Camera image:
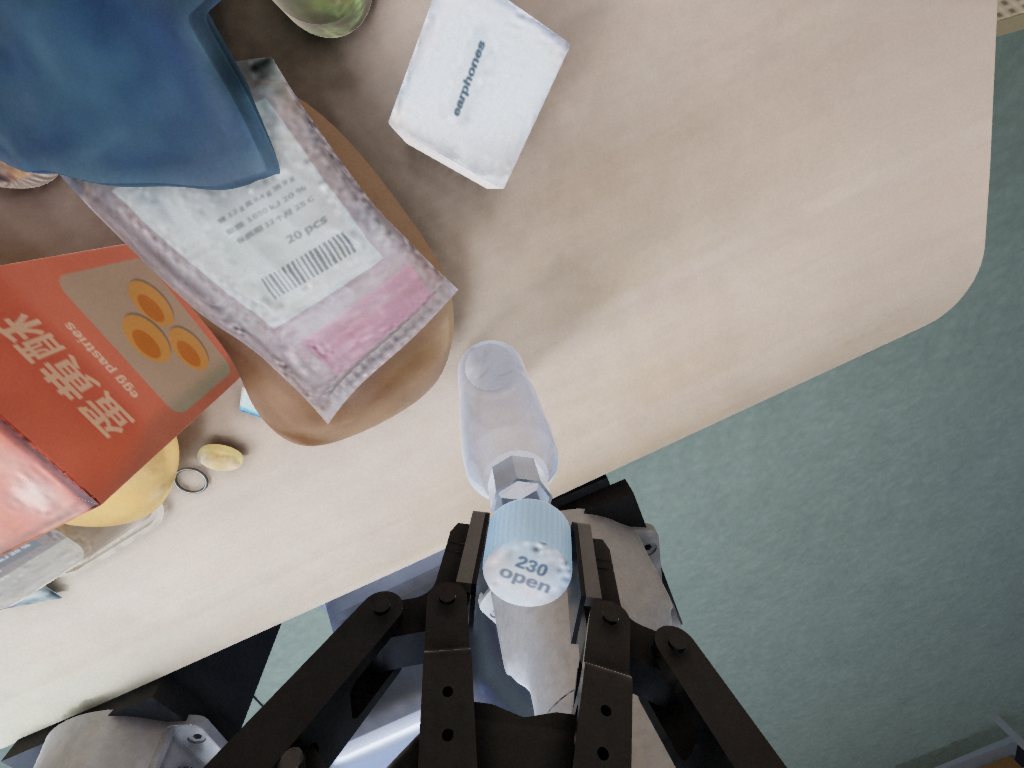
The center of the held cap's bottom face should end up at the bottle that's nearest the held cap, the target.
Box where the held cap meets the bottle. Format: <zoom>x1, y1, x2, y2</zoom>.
<zoom>430, 430, 630, 630</zoom>
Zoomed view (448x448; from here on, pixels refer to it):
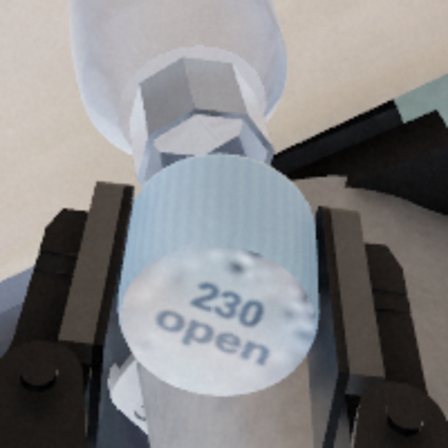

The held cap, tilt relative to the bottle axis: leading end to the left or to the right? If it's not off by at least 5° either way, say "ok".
right

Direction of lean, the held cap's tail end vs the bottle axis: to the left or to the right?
left

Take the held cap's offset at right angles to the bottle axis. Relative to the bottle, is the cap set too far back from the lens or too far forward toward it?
Too far forward toward the lens, 3.4 mm.

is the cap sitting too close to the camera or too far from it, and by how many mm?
too close to the camera, 3.4 mm

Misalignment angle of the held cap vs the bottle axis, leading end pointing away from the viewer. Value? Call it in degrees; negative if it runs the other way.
5

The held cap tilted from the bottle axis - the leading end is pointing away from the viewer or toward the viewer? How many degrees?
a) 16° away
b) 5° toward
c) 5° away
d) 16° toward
c

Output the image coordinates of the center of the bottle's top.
[205, 165]

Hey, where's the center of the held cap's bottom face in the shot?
[221, 229]

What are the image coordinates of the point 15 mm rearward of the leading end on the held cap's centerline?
[218, 290]

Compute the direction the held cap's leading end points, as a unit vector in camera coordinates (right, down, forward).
[0.07, -0.36, 0.93]

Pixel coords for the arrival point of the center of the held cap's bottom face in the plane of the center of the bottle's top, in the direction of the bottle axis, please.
[203, 152]

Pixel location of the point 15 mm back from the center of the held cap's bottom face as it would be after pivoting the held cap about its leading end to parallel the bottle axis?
[236, 292]
